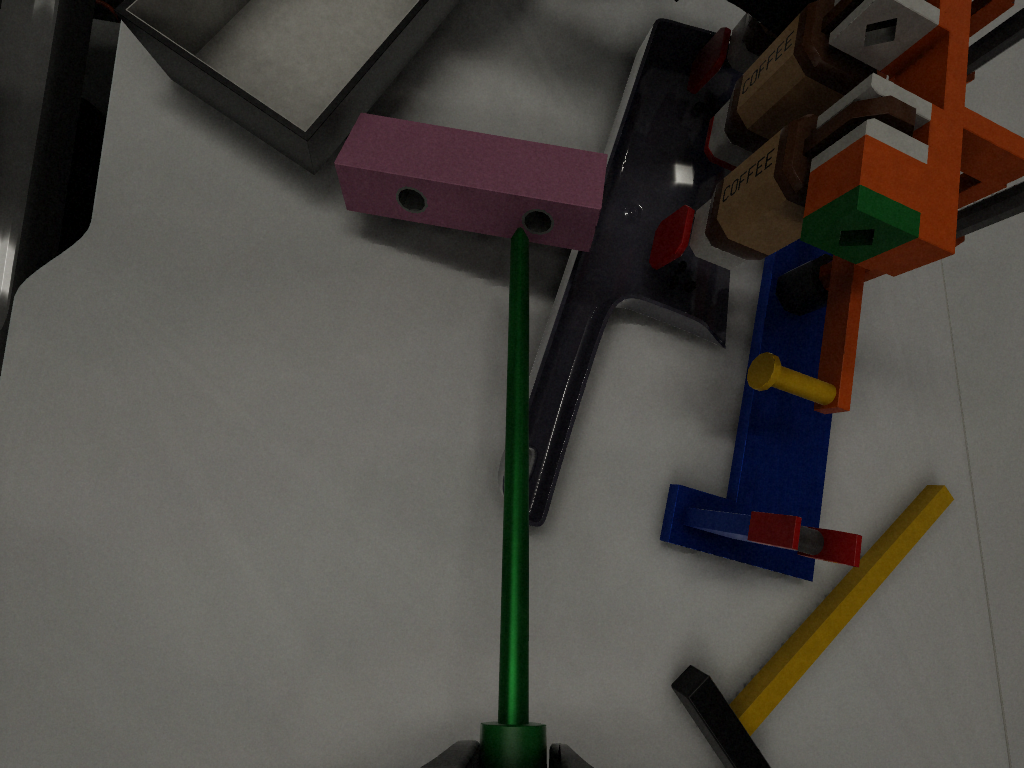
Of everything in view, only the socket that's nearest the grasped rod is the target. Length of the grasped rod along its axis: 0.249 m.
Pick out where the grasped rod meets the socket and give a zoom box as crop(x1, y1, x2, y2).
crop(460, 170, 560, 270)
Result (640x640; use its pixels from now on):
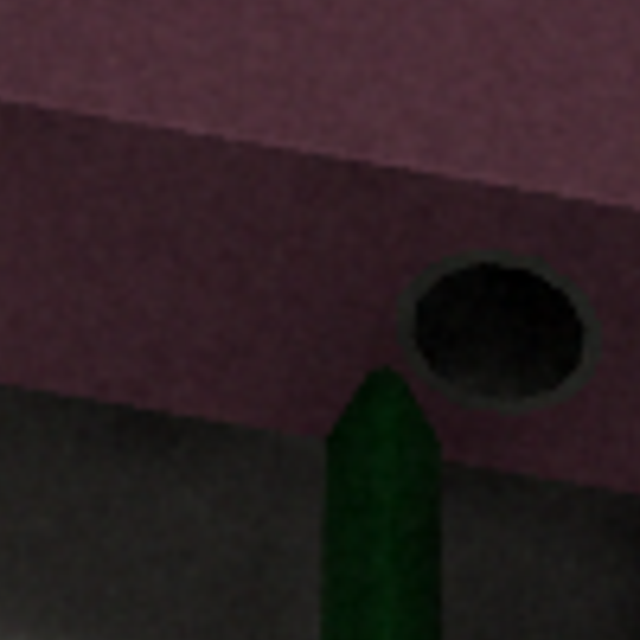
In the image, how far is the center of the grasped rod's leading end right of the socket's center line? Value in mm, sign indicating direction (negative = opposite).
-8
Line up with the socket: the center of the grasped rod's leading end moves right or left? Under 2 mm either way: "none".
right
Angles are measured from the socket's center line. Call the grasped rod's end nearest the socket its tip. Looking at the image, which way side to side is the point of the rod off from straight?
Left
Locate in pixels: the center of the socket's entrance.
(498, 333)
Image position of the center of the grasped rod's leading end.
(383, 380)
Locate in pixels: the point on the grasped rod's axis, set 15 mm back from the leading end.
(381, 521)
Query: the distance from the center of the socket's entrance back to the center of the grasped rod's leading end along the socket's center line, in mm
7 mm
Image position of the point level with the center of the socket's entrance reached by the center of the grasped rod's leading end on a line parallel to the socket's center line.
(397, 320)
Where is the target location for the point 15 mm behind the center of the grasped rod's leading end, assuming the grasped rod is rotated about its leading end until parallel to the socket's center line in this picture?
(352, 519)
